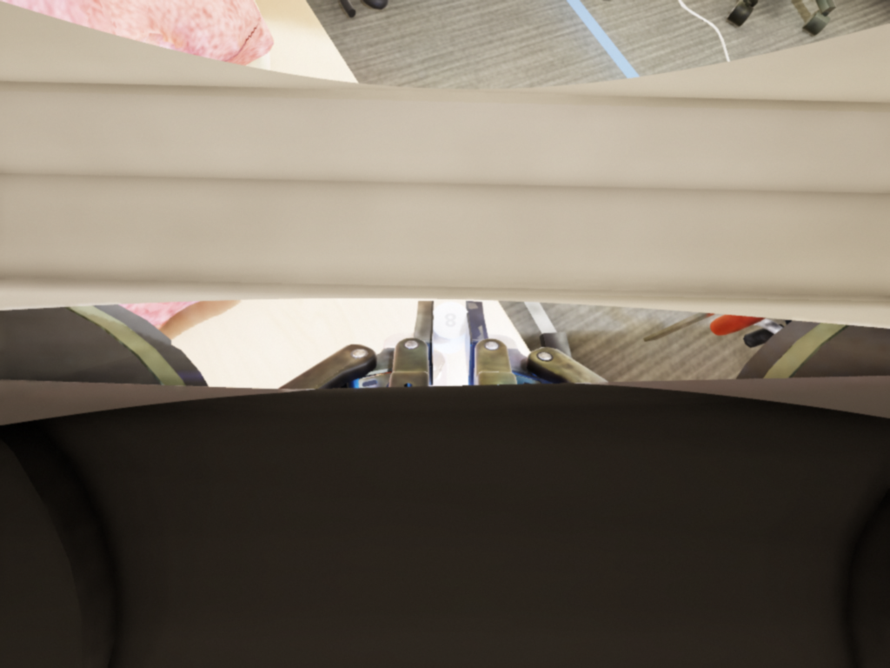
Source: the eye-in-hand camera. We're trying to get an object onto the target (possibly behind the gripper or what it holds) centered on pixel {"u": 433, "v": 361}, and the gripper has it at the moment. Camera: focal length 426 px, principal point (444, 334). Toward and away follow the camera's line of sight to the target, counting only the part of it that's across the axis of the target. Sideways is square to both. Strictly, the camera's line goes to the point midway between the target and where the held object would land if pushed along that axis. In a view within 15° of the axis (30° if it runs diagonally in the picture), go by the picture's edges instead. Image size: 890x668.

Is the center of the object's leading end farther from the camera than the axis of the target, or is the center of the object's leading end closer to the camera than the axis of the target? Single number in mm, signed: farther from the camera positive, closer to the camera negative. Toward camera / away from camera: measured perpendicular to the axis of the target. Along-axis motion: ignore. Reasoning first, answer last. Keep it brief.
Bottom at (448, 336), target at (433, 361)
Gap along the axis ≈ 34.1 mm
Pushed straight on, it lands at (438, 354)
Its miss has a component of 8.2 px farther from the camera
Scale that way ≈ 1.7 px/mm
Offset = 8.2 / 1.7 = 4.8 mm
Final answer: +4.8
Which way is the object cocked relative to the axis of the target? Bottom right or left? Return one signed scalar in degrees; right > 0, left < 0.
+6
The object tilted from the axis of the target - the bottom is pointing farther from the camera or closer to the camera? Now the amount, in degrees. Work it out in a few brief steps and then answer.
Bottom at (448, 336)
20 mm back along its center line: (449, 324)
If it were straight, that would be at (456, 322)
The difference has a component of 5.2 px closer to the camera
At about 2.08 px/mm, that's 5.2 / 2.08 = 2.5 mm
Its back end leans asin(2.5 / 20) = 7° that way, so its bottom points farther from the camera
Final answer: 7° farther
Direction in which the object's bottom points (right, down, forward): [-0.02, 0.25, 0.97]
